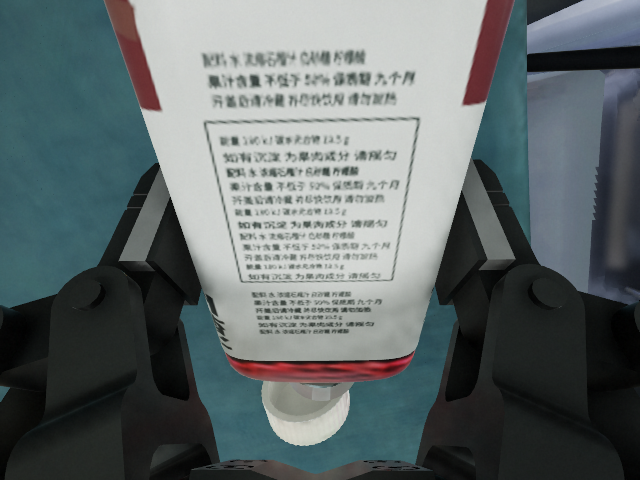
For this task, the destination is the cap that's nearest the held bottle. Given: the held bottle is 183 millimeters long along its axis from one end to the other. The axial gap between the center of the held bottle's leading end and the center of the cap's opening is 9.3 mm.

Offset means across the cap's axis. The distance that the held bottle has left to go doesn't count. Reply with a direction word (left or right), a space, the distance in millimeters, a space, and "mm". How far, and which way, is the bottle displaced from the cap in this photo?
right 9.5 mm

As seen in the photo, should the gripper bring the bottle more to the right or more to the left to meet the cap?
It should bring it more to the left.

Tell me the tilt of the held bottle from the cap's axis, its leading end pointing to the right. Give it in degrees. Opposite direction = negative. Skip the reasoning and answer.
-5
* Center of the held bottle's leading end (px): (321, 363)
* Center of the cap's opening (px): (303, 381)

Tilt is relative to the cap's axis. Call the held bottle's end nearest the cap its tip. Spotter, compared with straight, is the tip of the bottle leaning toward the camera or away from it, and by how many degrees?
Away from the camera, 14°

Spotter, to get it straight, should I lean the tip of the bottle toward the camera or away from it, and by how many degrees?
Toward the camera, 14°
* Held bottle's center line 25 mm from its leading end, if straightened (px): (312, 318)
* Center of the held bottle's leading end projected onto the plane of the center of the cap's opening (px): (324, 378)
